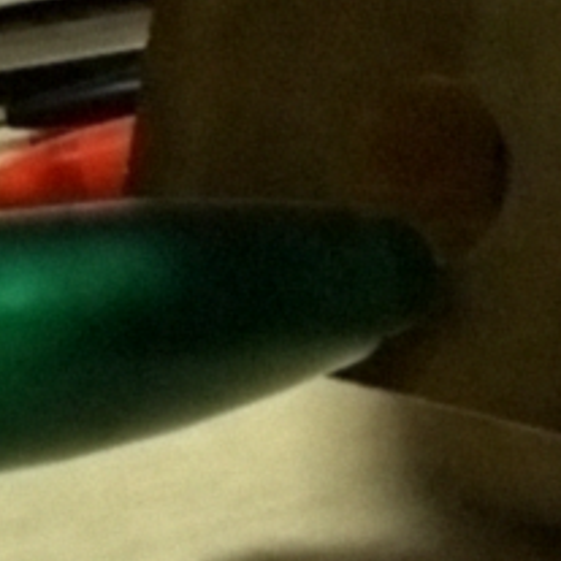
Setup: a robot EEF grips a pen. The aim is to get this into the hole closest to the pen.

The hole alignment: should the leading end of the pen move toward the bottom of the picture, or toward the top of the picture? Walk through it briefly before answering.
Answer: Leading end at [395, 272], hole at [424, 170]
Gap along the axis ≈ 3.9 mm
Pushed straight in, it lands at [424, 271]
Its miss has a component of 101.5 px toward the bottom of the picture
Scale that way ≈ 14.55 px/mm
Offset = 101.5 / 14.55 = 7.0 mm
=> up

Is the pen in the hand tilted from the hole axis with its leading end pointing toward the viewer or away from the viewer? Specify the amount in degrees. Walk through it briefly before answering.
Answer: If it were straight, the pen would be seen about 32° from end-on
It's seen about 31° from end-on
Its tail end leans 32 - 31 = 1° toward the viewer, so its leading end points away from the viewer
=> away, 1°

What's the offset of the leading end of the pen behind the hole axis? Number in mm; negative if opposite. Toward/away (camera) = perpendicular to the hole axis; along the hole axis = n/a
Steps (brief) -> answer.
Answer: Leading end at [395, 272], hole at [424, 170]
Gap along the axis ≈ 3.9 mm
Pushed straight in, it lands at [424, 271]
Its miss has a component of 2.4 px toward the viewer
Scale that way ≈ 12.27 px/mm
Offset = 2.4 / 12.27 = 0.2 mm
=> -0.2

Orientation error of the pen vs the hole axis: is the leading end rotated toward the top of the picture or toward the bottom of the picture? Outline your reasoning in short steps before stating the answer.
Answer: Leading end at [395, 272]
30 mm back along its center line: [119, 321]
If it were straight, that would be at [111, 277]
The difference has a component of 43.5 px toward the bottom of the picture
At about 18.3 px/mm, that's 43.5 / 18.3 = 2.4 mm
Its tail end leans asin(2.4 / 30) = 5° that way, so its leading end points toward the top of the picture
=> up
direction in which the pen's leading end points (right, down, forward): [0.50, 0.07, 0.86]
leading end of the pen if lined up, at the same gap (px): [395, 168]
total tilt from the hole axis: 5°
